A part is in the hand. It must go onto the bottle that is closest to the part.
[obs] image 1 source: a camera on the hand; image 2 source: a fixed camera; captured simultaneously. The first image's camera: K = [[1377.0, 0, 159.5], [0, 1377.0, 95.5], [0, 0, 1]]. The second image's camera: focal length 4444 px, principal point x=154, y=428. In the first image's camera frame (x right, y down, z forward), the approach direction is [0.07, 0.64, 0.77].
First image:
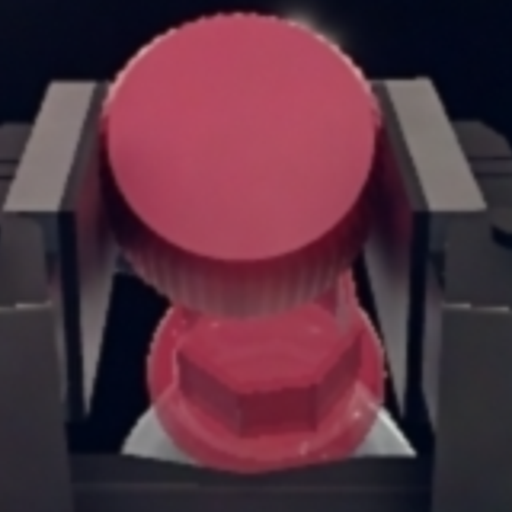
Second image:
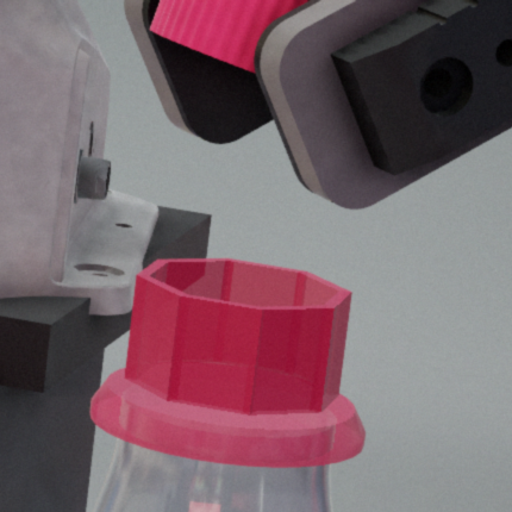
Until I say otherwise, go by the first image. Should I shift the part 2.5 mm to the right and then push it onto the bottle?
No. Swing the part's rear end 15° further from the camera, pivoting on its leading end. Then make that move, and push it straight on.
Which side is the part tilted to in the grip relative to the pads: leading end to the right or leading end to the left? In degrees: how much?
0°
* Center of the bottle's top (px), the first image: x=264, y=305
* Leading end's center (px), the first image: x=240, y=187
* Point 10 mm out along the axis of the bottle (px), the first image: x=263, y=262
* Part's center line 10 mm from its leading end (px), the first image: x=240, y=154
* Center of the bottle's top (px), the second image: x=244, y=283
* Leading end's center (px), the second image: x=275, y=76
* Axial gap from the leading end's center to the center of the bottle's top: 24.8 mm
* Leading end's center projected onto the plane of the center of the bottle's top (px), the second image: x=249, y=288
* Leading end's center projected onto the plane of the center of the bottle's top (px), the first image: x=244, y=302
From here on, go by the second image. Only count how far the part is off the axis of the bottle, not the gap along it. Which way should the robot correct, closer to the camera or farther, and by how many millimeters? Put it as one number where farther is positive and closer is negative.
+2.4 mm
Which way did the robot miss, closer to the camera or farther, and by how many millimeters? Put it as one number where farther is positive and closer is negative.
-2.4 mm
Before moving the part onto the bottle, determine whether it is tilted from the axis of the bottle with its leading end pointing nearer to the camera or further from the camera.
Nearer
